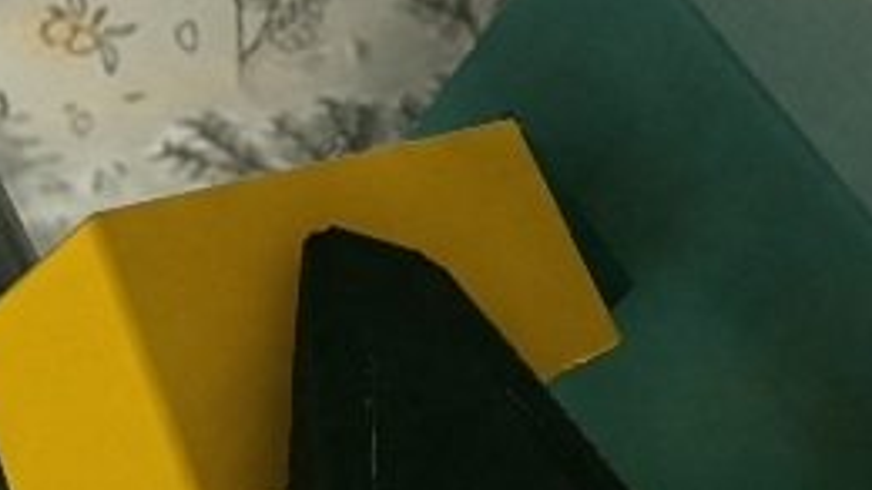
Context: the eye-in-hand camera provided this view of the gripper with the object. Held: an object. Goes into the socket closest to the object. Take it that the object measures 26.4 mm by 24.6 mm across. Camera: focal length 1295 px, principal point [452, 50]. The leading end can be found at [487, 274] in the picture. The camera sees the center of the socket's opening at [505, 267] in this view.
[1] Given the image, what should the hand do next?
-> Tilt the object's back end 4 deg toward the top of the picture, pivoting on its leading end. Turn it 15 deg anticlockwise, as seen from its back end. Shift the object 10 mm away from the viewer. Then push it straight in.

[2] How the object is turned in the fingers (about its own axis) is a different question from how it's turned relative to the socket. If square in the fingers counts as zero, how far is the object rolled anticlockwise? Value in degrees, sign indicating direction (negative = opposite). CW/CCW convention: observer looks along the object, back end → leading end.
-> -3

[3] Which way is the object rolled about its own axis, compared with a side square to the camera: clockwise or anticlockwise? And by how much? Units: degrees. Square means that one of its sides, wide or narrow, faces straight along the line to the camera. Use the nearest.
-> anticlockwise, 8 deg
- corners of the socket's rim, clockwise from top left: [509, 107], [635, 285], [502, 423], [396, 251]

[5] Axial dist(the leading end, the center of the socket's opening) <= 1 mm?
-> no
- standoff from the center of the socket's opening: 13 mm
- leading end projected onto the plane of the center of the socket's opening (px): [567, 256]
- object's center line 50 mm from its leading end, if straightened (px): [54, 373]
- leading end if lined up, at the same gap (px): [425, 285]
